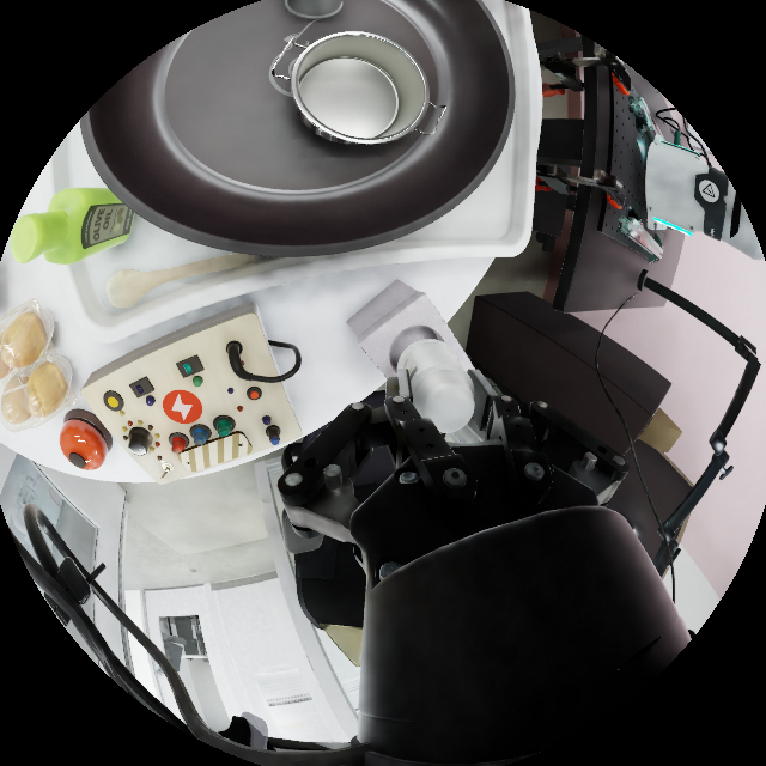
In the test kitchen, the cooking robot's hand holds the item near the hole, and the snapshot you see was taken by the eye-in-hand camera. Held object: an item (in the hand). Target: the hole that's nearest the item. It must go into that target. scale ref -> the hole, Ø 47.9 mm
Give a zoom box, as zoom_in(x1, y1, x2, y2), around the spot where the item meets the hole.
zoom_in(350, 290, 490, 430)
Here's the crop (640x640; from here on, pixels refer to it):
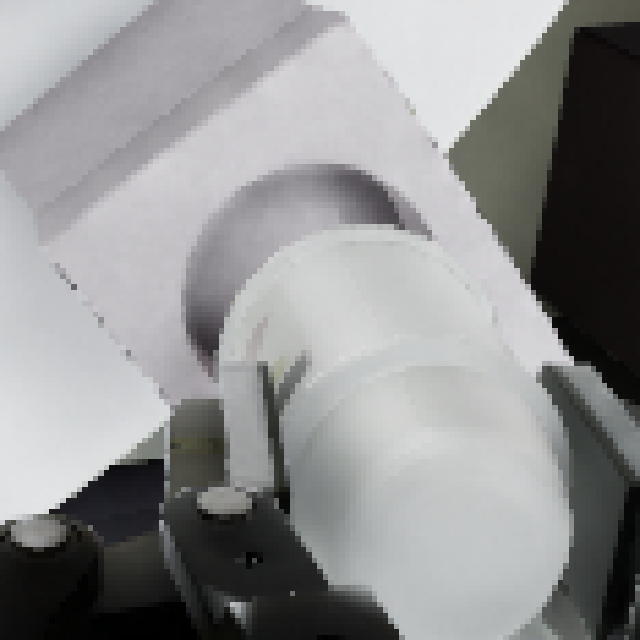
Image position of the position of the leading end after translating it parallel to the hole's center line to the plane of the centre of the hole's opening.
(322, 319)
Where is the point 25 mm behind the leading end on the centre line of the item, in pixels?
(387, 417)
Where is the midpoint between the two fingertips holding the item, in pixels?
(395, 426)
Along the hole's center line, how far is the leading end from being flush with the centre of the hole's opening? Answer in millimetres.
Unclear from this far: roughly 19 to 43 mm. A closer look would settle it.
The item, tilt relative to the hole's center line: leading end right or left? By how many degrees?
6° right
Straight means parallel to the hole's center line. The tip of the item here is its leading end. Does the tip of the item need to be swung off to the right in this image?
No.
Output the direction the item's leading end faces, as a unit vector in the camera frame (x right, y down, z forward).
[0.00, -0.34, 0.94]
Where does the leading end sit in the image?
(360, 366)
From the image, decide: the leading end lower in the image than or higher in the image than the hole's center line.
Lower
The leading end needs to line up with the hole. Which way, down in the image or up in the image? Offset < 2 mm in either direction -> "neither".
Up
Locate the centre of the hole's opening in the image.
(315, 294)
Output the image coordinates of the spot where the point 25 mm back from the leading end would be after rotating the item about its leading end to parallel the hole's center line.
(406, 422)
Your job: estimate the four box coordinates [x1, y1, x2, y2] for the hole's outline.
[183, 163, 441, 419]
